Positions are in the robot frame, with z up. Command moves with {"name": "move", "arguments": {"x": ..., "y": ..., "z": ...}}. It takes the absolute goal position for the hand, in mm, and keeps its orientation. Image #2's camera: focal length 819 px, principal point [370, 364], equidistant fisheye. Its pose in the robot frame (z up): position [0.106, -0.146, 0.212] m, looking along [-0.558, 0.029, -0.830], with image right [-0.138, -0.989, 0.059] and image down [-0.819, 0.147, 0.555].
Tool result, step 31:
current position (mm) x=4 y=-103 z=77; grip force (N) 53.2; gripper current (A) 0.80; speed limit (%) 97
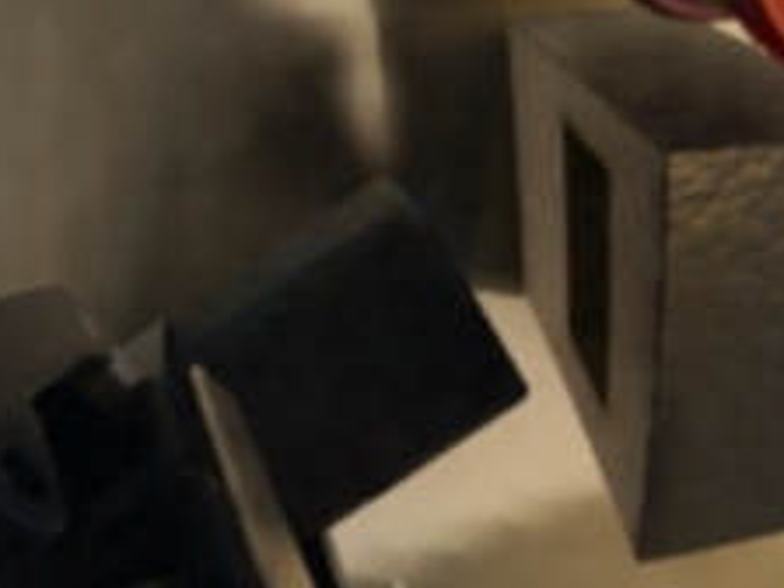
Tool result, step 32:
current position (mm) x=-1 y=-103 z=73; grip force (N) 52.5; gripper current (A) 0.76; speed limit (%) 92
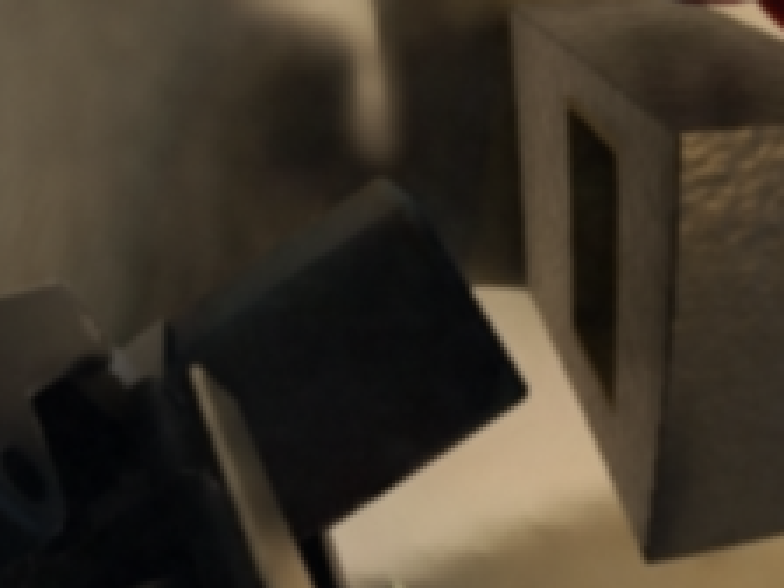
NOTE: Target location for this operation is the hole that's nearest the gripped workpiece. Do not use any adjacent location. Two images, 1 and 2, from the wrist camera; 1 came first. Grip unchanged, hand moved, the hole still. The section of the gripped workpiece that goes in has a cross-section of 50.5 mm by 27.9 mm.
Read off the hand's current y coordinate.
-103 mm
